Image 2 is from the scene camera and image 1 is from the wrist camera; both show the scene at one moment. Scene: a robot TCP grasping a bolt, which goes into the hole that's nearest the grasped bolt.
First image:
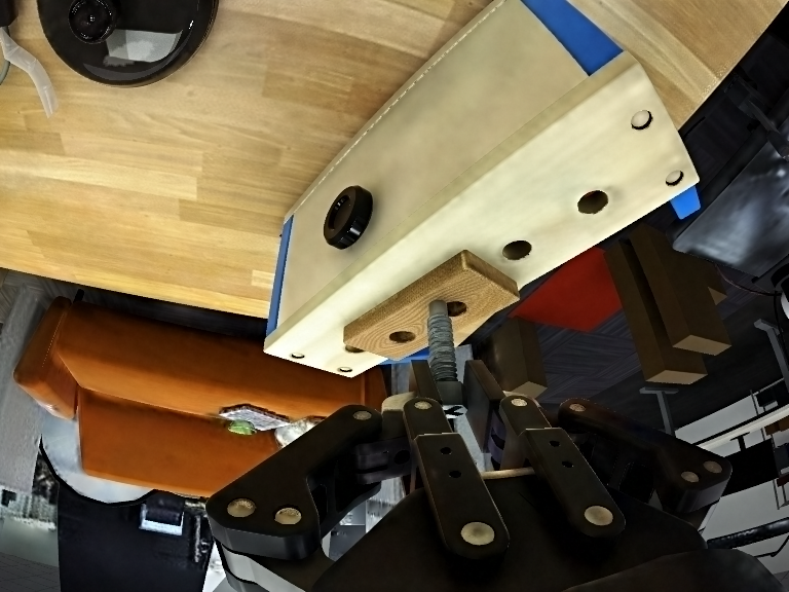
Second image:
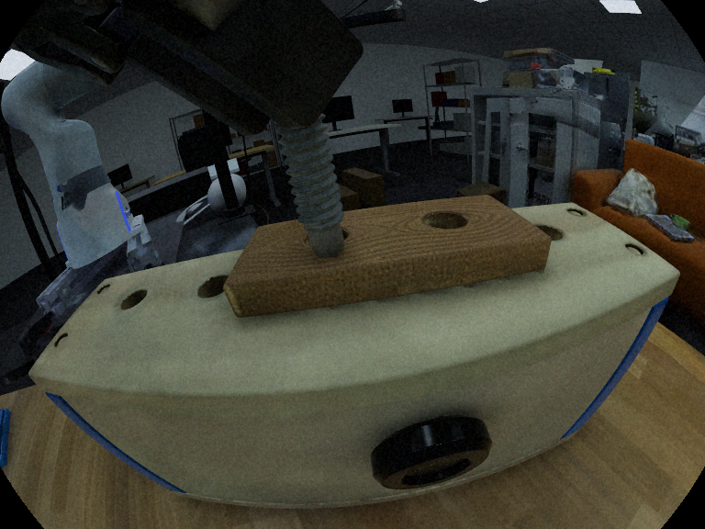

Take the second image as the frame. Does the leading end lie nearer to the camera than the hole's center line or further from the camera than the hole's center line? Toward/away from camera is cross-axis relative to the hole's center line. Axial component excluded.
nearer
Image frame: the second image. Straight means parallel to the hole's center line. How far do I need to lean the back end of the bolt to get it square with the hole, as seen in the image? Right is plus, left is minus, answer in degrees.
2°
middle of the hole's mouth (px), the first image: (453, 309)
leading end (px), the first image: (437, 304)
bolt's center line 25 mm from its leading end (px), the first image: (442, 352)
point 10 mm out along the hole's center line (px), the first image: (455, 327)
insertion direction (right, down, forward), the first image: [-0.03, -0.84, 0.54]
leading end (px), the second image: (329, 249)
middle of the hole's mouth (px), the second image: (325, 236)
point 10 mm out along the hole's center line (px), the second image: (319, 204)
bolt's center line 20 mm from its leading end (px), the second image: (312, 175)
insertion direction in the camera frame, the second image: [0.14, 0.85, 0.50]
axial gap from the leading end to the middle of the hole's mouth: 0.4 mm
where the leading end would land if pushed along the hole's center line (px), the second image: (329, 251)
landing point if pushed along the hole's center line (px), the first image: (437, 303)
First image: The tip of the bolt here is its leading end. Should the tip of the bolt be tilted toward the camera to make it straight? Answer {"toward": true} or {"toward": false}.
{"toward": true}
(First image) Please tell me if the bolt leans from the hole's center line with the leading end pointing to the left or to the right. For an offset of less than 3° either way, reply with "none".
none
